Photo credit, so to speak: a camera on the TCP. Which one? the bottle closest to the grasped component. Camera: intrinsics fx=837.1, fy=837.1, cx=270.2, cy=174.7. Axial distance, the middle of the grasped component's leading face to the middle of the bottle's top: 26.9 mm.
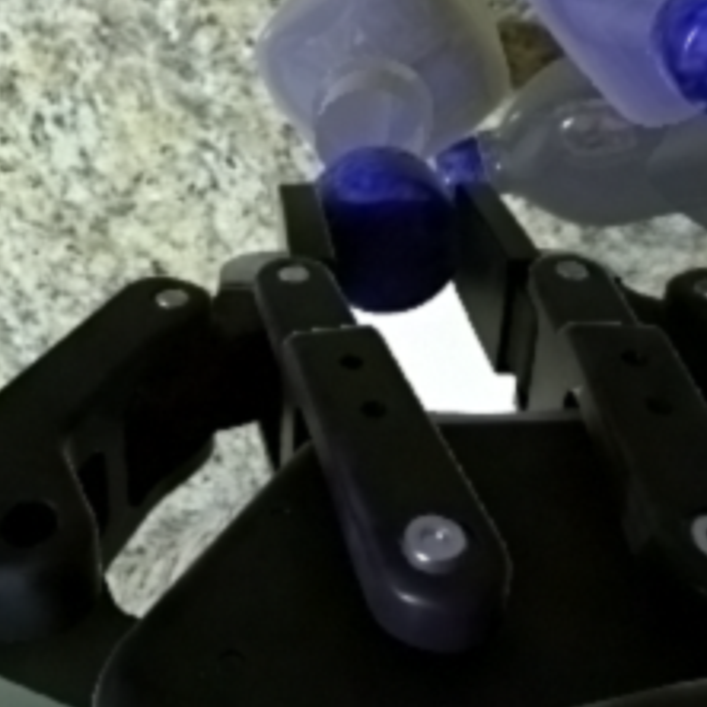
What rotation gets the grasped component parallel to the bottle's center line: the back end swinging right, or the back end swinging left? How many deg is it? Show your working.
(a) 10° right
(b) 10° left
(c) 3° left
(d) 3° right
Leading end at (375, 212)
10 mm back along its center line: (383, 233)
If it were straight, that would be at (373, 234)
The difference has a component of 9.2 px right
At about 4.99 px/mm, that's 9.2 / 4.99 = 1.8 mm
Its back end leans asin(1.8 / 10) = 10° that way, so its leading end points left
So: b

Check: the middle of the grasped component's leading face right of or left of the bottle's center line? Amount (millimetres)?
3.6 mm right

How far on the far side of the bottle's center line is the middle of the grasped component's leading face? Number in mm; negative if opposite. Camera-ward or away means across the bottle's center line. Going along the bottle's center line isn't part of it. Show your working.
Leading end at (375, 212), bottle at (368, 140)
Gap along the axis ≈ 26.9 mm
Pushed straight on, it lands at (380, 161)
Its miss has a component of 19.7 px farther from the camera
Scale that way ≈ 3.82 px/mm
Offset = 19.7 / 3.82 = 5.2 mm
So: +5.2
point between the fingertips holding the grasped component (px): (379, 225)
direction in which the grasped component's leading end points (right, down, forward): [-0.03, -0.39, 0.92]
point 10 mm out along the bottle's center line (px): (365, 156)
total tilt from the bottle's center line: 11°
